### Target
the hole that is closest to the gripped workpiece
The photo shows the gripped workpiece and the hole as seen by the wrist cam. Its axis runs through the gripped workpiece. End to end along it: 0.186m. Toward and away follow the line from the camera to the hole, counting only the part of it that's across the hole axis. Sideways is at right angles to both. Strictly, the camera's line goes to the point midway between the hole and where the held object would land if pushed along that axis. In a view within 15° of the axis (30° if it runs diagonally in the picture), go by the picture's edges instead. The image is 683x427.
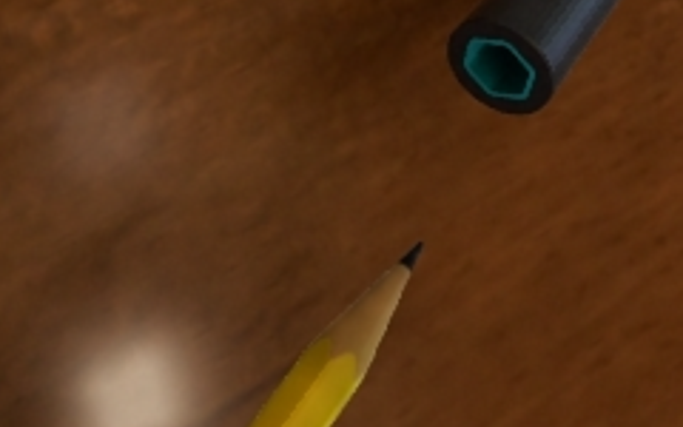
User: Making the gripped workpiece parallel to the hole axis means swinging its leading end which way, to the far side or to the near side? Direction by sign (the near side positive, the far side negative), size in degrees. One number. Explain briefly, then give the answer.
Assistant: If it were straight, the gripped workpiece would be seen about 57° from end-on
It's seen about 67° from end-on
Its tail end leans 67 - 57 = 10° to the far side, so its leading end points to the near side
So: -10
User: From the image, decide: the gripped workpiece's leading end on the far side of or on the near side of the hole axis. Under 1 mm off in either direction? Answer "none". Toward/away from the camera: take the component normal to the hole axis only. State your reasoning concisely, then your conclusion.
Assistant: Leading end at (422, 242), hole at (498, 69)
Gap along the axis ≈ 34.4 mm
Pushed straight in, it lands at (539, 79)
Its miss has a component of 15.8 px to the near side
Scale that way ≈ 4.63 px/mm
Offset = 15.8 / 4.63 = 3.4 mm
So: near side
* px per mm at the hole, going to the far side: 4.5
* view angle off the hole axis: 48°
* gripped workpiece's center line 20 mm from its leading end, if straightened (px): (337, 360)
